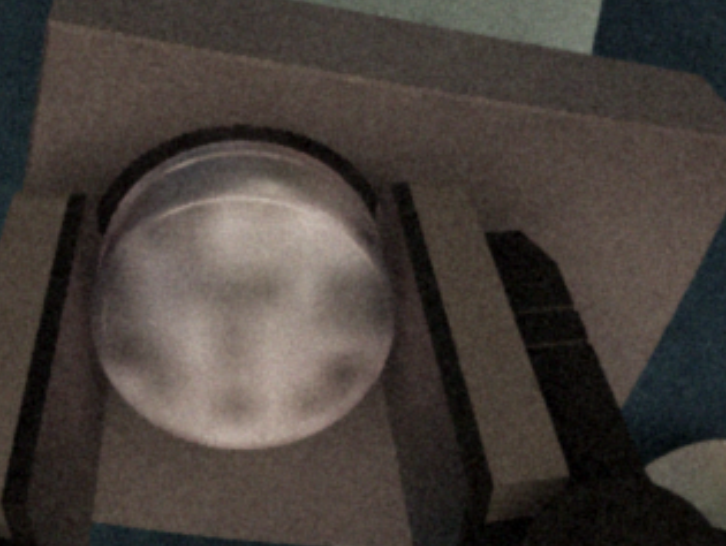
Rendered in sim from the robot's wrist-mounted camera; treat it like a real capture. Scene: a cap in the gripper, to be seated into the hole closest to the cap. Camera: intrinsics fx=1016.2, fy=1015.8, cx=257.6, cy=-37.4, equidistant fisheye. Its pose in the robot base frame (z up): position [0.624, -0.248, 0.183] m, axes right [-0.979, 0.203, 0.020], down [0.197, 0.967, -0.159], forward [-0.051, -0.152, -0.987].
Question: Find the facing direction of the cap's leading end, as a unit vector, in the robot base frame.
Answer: [-0.05, -0.28, -0.96]
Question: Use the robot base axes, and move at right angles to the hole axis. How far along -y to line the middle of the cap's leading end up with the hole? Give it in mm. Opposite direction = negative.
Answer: -0.4
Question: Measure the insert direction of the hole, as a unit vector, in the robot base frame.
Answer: [-0.07, -0.50, -0.86]
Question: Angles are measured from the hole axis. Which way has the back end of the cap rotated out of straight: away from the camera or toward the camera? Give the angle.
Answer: Toward the camera, 14°
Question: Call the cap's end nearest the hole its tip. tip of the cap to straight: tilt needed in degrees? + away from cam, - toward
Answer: -14°
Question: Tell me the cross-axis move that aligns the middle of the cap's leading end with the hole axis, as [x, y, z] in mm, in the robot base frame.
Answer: [0.3, 0.4, -0.3]
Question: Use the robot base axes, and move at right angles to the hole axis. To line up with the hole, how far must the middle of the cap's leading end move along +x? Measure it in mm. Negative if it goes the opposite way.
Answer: 0.3
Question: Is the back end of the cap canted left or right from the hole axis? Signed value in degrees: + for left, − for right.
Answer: 1
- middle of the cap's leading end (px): (242, 273)
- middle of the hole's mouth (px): (239, 253)
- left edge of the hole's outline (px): (90, 258)
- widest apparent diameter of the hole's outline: 297 px
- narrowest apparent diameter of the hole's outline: 234 px
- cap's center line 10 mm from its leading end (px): (243, 319)
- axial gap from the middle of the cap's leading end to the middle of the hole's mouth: 4.0 mm
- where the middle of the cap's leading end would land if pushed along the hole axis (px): (240, 249)
